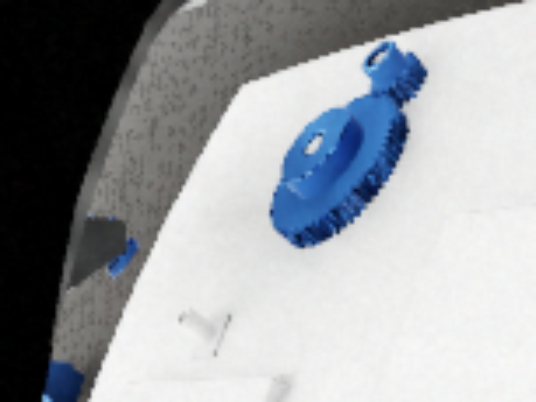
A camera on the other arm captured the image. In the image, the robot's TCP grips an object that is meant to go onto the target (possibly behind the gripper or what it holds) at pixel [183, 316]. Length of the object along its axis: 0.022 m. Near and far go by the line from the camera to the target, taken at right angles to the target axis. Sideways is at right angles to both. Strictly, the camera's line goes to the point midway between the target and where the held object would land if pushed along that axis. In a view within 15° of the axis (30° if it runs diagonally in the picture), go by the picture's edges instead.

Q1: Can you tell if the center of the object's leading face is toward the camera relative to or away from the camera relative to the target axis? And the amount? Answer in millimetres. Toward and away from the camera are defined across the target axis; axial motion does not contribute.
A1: Unclear from this view: probably between 0.0 mm and 15.0 mm away. A closer look or another angle would help.
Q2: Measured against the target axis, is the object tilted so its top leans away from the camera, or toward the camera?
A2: Away
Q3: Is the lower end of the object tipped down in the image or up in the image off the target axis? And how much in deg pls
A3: Down, 8°
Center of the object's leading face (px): [126, 260]
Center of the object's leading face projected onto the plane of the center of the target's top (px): [183, 303]
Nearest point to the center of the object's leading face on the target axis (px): [124, 272]
